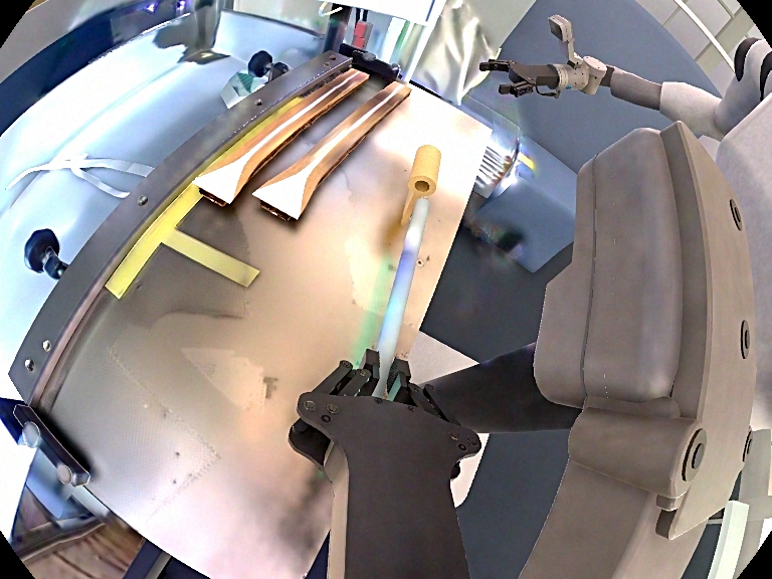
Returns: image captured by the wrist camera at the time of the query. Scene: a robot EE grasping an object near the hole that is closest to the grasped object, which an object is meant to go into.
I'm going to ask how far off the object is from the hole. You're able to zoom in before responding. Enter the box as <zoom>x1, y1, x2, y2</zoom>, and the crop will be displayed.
<zoom>380, 140, 490, 250</zoom>
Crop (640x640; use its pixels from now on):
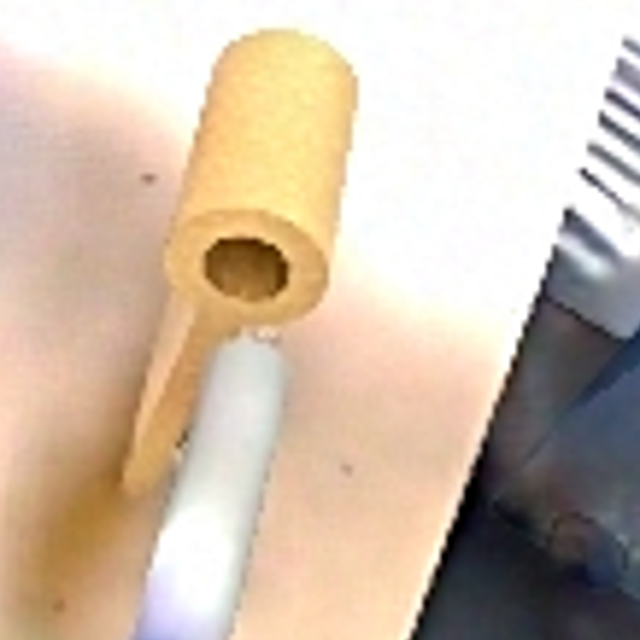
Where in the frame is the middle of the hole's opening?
(246, 269)
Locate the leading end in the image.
(249, 369)
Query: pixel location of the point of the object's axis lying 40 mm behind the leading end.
(198, 574)
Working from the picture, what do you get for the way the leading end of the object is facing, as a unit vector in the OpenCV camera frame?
[0.24, -0.86, 0.45]
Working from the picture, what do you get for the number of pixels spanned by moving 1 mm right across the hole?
6.7
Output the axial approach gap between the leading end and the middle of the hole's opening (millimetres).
11.9 mm
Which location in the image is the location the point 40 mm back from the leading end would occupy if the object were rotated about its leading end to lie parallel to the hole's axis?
(207, 573)
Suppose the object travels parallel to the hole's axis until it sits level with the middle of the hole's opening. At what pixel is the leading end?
(260, 316)
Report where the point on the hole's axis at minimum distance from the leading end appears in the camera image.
(235, 322)
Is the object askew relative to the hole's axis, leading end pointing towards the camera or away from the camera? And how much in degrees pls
towards, 1 degree
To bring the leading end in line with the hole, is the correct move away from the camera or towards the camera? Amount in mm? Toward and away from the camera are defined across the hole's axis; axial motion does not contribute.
towards, 9.1 mm
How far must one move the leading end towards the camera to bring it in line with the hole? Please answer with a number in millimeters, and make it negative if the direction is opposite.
9.1
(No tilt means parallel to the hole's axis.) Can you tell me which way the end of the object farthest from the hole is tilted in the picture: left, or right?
Left
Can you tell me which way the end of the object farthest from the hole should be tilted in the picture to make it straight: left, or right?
Right
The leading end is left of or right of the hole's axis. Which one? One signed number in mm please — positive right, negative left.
3.5
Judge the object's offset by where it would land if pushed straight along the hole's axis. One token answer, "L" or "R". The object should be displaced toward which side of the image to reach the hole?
L
